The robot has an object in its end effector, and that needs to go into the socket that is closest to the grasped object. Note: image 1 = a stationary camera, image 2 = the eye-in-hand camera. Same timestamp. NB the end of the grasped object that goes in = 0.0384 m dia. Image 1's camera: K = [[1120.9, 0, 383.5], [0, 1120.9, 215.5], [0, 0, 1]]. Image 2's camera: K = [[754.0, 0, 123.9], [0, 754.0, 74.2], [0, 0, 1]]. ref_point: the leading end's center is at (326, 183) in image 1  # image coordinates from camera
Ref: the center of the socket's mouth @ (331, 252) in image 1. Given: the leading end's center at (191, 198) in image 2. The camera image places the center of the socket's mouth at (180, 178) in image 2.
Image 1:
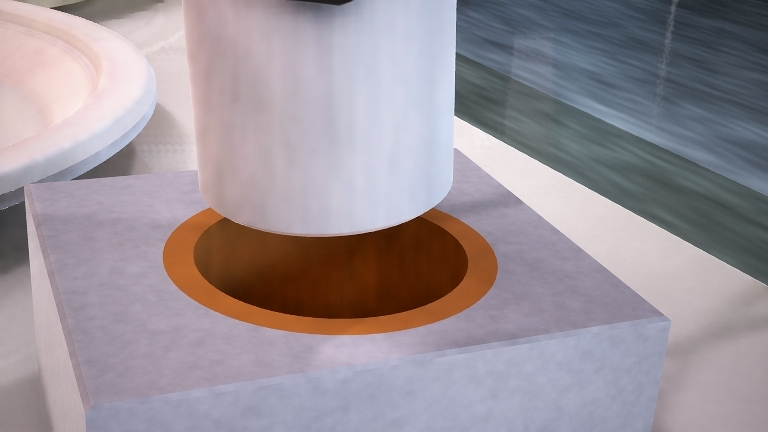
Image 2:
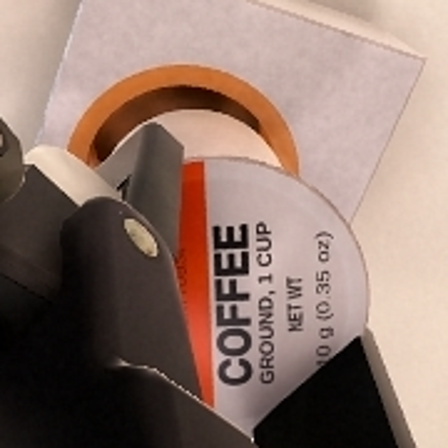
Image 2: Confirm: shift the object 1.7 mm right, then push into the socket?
Not yet. That move goes the wrong way. Swing the object's tail end 4 degrees away from the camera, pivoting on its leading end. Shift the object 1.7 mm left. Then guide it straight in.
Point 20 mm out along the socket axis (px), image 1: (337, 130)
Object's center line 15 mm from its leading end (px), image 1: (323, 90)
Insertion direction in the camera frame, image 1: [-0.06, 0.91, 0.40]
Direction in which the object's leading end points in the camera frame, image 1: [0.01, 0.90, 0.44]
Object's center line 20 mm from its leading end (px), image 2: (199, 237)
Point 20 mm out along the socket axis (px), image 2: (185, 219)
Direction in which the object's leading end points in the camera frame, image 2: [0.02, -0.19, 0.98]
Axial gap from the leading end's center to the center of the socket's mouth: 10.9 mm
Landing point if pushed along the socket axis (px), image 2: (188, 177)
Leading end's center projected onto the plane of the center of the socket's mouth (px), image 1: (324, 248)
